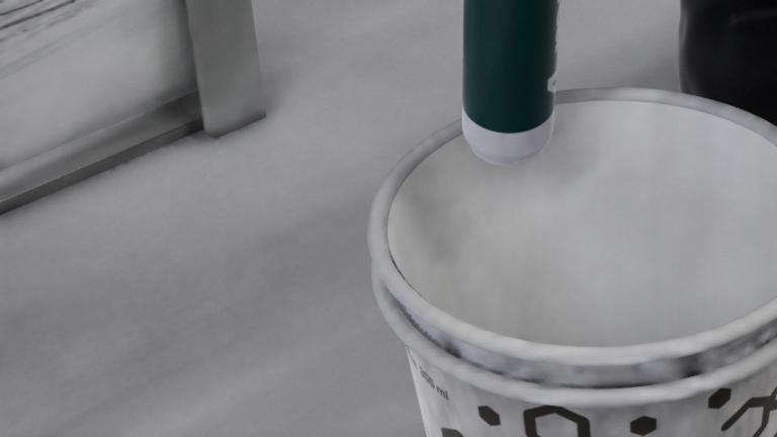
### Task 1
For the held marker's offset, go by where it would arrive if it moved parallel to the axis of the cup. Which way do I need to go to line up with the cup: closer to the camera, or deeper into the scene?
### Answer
Closer to the camera.
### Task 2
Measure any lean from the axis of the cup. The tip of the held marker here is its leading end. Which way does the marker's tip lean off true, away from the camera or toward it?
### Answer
Away
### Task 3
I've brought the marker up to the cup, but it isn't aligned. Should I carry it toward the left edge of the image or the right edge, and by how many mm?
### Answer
The right edge, 17 mm
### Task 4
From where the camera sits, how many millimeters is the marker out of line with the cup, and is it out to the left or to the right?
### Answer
17 mm, to the left
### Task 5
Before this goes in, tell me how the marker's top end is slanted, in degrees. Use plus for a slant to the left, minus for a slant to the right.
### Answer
-4°
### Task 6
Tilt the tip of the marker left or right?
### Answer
Right
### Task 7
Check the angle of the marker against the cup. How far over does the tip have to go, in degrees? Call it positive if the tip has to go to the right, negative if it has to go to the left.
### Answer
+4°
